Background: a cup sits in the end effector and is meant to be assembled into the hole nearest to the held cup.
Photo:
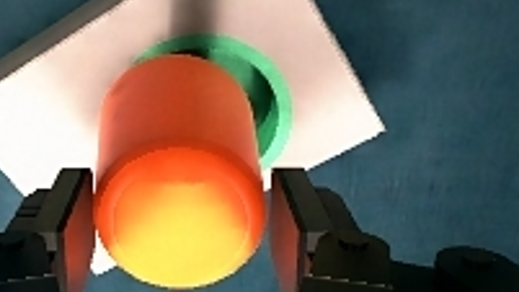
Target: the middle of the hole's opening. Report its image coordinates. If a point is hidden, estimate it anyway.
(201, 119)
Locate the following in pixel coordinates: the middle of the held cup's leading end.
(176, 127)
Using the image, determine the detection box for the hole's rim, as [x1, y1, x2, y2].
[125, 48, 278, 183]
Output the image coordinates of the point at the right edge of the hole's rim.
(278, 120)
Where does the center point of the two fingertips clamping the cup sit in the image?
(182, 214)
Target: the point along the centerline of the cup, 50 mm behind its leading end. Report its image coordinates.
(174, 215)
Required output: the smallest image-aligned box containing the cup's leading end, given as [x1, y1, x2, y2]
[99, 53, 252, 194]
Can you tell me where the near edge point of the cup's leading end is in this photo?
(176, 53)
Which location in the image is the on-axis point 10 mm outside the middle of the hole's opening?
(201, 135)
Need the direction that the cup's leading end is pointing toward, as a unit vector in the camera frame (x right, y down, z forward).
[0.03, -0.43, 0.90]
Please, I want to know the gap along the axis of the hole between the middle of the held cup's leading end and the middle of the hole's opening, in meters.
0.0046 m
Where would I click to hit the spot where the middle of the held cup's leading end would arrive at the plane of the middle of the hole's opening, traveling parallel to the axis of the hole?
(176, 120)
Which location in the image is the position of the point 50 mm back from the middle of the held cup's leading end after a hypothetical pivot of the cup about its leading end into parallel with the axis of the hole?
(171, 231)
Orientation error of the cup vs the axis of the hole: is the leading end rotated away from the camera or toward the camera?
away
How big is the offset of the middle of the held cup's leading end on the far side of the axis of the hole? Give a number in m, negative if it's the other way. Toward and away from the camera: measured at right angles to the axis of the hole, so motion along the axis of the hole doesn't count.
0.0003
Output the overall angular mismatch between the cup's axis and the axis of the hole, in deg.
5°
